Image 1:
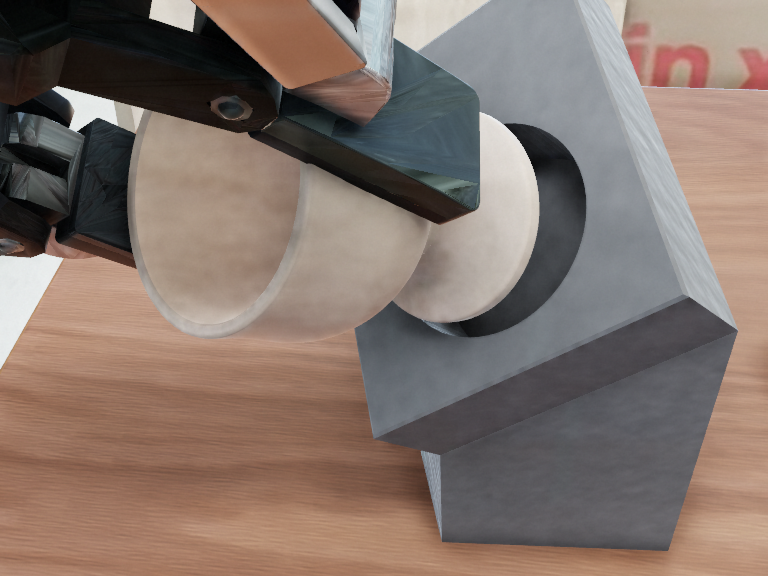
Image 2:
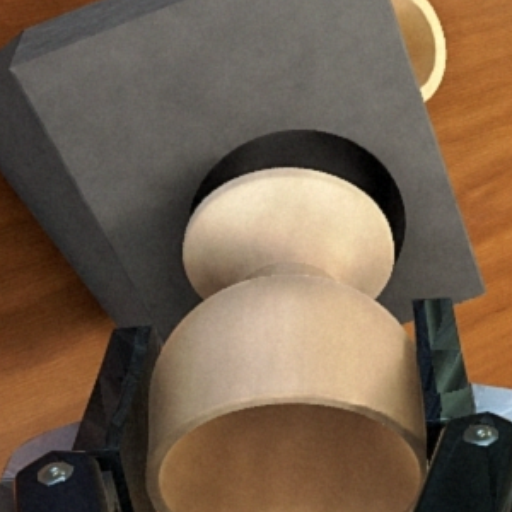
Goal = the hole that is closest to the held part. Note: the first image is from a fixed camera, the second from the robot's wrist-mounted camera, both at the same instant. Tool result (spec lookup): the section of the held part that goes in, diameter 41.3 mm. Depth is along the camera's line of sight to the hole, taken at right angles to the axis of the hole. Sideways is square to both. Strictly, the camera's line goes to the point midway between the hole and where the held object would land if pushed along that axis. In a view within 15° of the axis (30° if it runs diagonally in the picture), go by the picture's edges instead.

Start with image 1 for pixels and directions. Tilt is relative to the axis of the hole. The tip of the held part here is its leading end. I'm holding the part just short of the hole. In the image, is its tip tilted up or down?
Up

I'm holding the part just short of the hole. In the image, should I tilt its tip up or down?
Down

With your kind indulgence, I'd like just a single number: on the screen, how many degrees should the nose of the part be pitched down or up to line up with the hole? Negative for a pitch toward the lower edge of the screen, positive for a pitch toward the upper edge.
-14°

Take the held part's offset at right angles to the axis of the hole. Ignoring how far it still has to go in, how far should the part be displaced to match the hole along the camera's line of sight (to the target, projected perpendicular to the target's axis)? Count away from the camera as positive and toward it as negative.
-2.3 mm

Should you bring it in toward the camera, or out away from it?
In toward the camera
